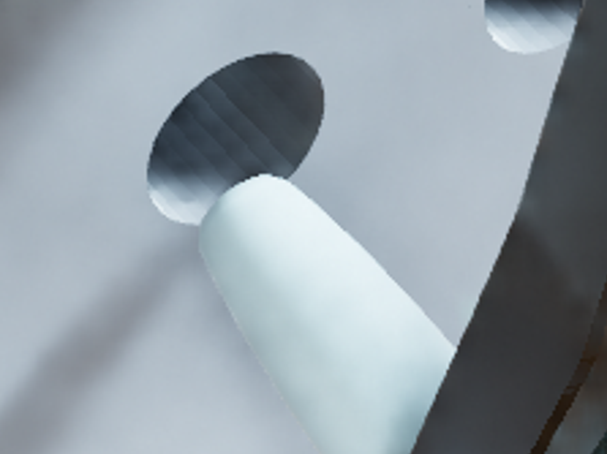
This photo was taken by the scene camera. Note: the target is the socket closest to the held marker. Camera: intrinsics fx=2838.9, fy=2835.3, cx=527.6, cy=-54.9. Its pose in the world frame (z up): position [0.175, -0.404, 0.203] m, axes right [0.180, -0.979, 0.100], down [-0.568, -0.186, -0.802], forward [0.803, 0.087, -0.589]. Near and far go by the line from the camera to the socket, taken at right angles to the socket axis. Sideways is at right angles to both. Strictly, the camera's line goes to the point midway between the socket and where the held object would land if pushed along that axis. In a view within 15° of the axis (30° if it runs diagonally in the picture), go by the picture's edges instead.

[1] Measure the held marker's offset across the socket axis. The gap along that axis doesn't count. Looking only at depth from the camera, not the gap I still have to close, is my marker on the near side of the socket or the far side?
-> It's on the far side.
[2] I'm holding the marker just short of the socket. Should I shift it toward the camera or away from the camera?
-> I should shift it toward the camera.
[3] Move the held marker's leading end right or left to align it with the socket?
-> right
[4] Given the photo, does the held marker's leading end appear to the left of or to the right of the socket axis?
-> left
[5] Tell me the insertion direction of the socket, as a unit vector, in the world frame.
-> [0.68, 0.73, 0.00]
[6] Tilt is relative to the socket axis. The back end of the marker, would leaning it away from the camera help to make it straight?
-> No
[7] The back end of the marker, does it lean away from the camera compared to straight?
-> Yes
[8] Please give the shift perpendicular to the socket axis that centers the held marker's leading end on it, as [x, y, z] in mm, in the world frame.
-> [1.4, -1.3, 2.9]
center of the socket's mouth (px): [237, 139]
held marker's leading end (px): [233, 201]
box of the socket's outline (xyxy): [147, 52, 324, 223]
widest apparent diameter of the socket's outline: 208 px
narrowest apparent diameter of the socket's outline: 130 px
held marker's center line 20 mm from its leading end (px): [399, 416]
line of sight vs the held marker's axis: 67.7 degrees
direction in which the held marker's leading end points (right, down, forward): [-0.61, -0.70, 0.38]
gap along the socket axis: 3 mm
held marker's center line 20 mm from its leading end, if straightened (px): [391, 375]
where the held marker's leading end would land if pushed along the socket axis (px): [212, 179]
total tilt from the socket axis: 16.6 degrees
